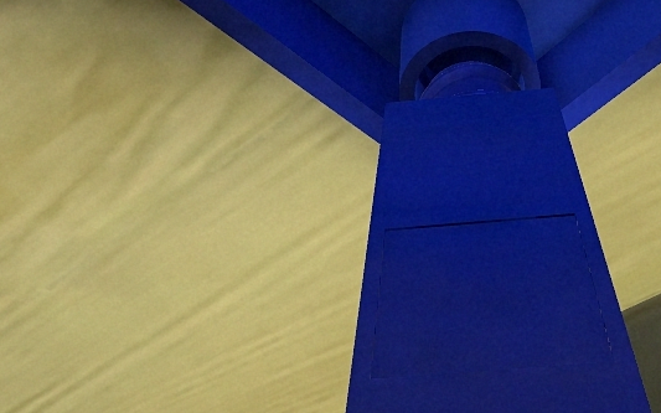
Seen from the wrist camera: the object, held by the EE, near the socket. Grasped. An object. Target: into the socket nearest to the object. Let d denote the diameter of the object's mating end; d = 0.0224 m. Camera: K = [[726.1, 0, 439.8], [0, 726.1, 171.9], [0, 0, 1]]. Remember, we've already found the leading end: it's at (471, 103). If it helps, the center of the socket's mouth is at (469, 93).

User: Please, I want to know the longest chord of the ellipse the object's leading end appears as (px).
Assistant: 95
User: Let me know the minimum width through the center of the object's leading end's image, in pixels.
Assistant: 84
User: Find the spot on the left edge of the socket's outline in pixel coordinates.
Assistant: (414, 99)
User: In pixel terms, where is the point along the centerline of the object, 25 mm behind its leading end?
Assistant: (476, 166)
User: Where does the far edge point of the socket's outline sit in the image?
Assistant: (473, 137)
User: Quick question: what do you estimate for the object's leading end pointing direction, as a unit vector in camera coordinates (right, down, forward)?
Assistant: [0.00, -0.55, 0.84]
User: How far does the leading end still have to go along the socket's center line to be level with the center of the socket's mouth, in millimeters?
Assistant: 7 mm
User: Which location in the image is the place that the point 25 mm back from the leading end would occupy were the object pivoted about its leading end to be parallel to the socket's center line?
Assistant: (478, 180)
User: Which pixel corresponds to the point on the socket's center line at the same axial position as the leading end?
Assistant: (471, 112)
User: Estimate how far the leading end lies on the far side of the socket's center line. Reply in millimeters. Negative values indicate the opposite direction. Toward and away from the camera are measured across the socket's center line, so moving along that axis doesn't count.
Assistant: -2
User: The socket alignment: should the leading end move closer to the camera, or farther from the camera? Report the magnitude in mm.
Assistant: 2 mm farther
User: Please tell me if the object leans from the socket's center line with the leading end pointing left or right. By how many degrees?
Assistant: 0.3 degrees right
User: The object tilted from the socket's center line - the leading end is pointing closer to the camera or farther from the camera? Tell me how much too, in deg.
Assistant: 7.1 degrees farther
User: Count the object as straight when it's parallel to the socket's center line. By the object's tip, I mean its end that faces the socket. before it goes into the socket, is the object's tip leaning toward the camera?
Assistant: no
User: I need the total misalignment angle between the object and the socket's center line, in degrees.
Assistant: 7.1
